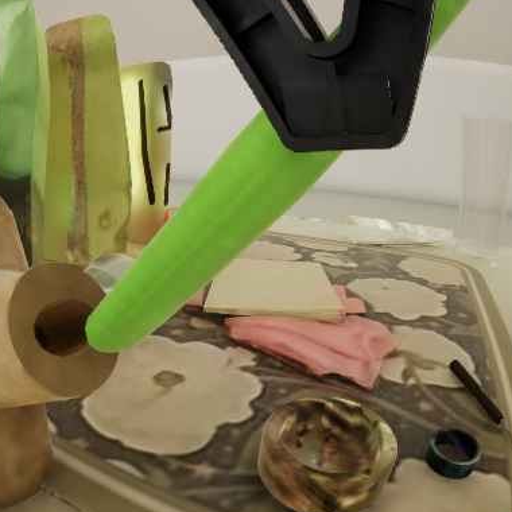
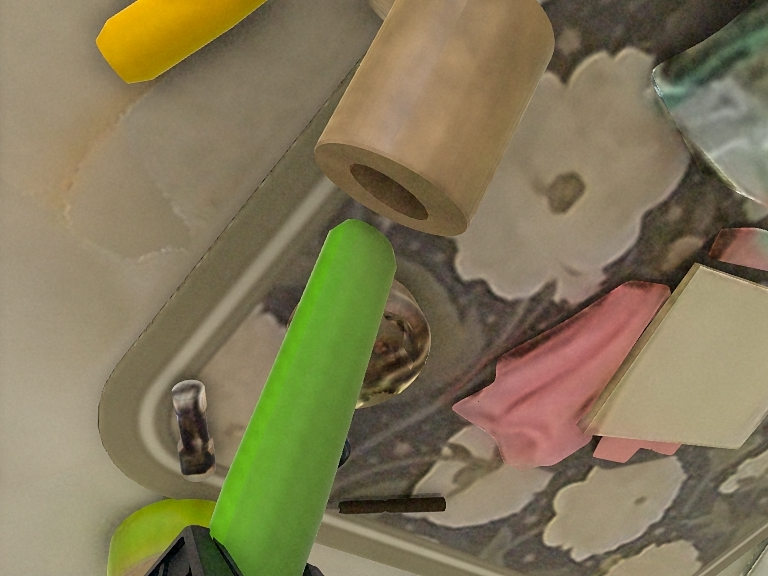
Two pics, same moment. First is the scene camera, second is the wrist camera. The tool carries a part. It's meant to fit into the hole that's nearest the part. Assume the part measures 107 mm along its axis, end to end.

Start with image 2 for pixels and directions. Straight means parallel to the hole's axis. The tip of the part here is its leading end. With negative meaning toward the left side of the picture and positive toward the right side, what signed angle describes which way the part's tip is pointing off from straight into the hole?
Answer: -6.8°
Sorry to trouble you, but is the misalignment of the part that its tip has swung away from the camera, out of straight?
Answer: Yes
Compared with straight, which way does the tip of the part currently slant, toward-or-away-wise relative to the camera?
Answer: Away from the camera
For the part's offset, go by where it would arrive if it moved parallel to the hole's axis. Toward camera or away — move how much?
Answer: 5.6 mm toward the camera.
